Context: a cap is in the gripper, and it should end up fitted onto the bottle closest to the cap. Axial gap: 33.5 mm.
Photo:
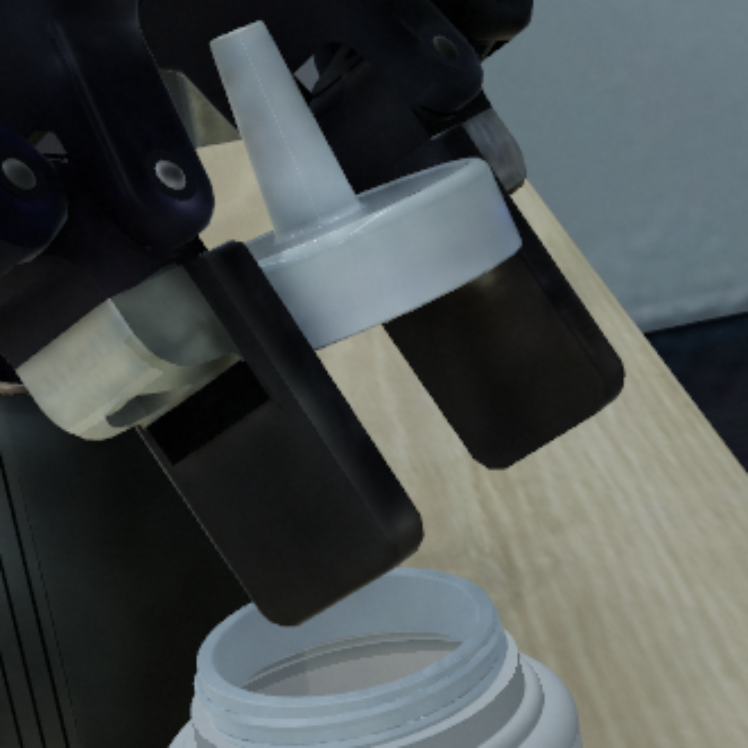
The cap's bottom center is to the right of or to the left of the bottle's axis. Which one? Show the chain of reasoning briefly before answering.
Bottom at x=357, y=312, bottle at x=345, y=632
Gap along the axis ≈ 33.5 mm
Pushed straight on, it lands at x=407, y=582
Its miss has a component of 70.3 px to the right
Scale that way ≈ 8.8 px/mm
Offset = 70.3 / 8.8 = 8.0 mm
Answer: right
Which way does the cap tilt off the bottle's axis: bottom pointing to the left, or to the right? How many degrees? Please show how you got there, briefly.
Bottom at x=357, y=312
30 mm back along its center line: x=249, y=59
If it were straight, that would be at x=309, y=48
The difference has a component of 60.9 px to the left
At about 9.31 px/mm, that's 60.9 / 9.31 = 6.5 mm
Its tail end leans asin(6.5 / 30) = 13° that way, so its bottom points to the right
Answer: 13° right
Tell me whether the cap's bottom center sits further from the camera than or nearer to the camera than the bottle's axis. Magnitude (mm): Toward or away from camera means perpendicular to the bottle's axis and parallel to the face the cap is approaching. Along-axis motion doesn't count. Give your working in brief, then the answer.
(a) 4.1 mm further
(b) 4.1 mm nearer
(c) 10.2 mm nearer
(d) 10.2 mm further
Bottom at x=357, y=312, bottle at x=345, y=632
Gap along the axis ≈ 33.5 mm
Pushed straight on, it lands at x=407, y=582
Its miss has a component of 37.0 px further from the camera
Scale that way ≈ 3.61 px/mm
Offset = 37.0 / 3.61 = 10.2 mm
Answer: d
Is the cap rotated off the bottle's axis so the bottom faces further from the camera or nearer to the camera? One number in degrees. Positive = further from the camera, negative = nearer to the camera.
-12
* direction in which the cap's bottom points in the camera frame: [0.37, 0.91, 0.20]
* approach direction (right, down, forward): [0.13, 0.92, 0.38]
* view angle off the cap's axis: 84°
